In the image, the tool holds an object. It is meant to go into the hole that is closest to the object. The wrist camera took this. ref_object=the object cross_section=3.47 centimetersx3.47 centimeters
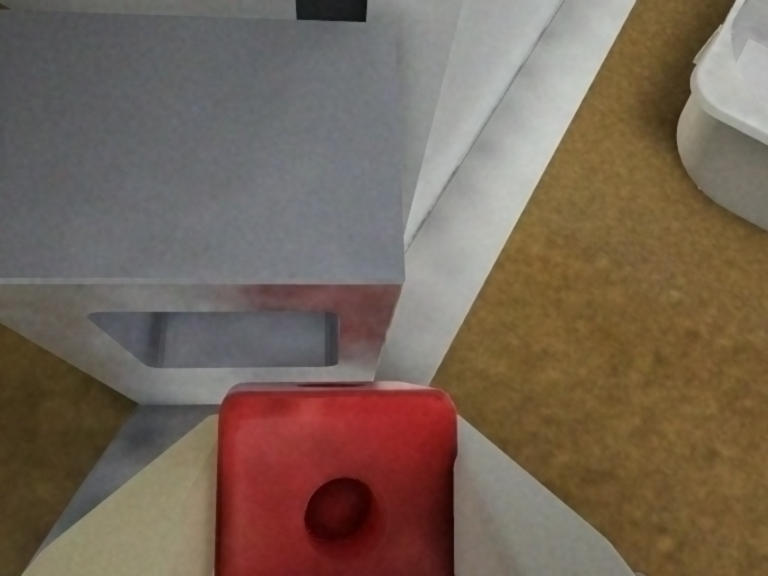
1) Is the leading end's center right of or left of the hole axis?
Right
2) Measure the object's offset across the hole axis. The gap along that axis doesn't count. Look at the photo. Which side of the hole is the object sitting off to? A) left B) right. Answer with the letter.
B
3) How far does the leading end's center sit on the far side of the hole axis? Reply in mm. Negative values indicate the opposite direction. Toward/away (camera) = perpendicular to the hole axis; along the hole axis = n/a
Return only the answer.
+1.5
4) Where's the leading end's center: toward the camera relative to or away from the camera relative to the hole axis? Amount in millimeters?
1.5 mm away
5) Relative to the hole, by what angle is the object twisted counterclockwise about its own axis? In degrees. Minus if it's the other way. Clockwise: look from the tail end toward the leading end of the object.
-7.1
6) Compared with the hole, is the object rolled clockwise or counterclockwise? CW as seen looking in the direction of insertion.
Clockwise
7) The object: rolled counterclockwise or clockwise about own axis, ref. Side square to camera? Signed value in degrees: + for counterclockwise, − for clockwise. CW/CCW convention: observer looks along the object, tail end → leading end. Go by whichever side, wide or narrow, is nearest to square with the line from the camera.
-6.9
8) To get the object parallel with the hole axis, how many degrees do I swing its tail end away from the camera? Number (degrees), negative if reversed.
-13.8
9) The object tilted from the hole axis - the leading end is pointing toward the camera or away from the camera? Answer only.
Toward
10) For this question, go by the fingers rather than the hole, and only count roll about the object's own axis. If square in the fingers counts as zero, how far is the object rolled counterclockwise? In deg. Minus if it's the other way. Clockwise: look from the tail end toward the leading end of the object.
-7.4
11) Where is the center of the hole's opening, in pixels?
(231, 344)
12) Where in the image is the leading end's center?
(330, 385)
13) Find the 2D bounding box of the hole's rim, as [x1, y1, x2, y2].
[79, 311, 340, 368]
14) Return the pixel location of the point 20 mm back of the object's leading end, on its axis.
(329, 508)
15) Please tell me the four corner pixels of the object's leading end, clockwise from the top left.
(229, 381), (404, 380), (459, 389), (221, 392)
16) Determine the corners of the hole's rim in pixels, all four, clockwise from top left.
(79, 311), (340, 311), (338, 366), (149, 368)
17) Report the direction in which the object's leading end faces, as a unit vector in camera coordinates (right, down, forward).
[0.00, -0.99, 0.10]
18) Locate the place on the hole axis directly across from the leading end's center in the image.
(229, 383)
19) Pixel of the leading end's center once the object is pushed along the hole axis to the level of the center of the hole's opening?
(330, 347)
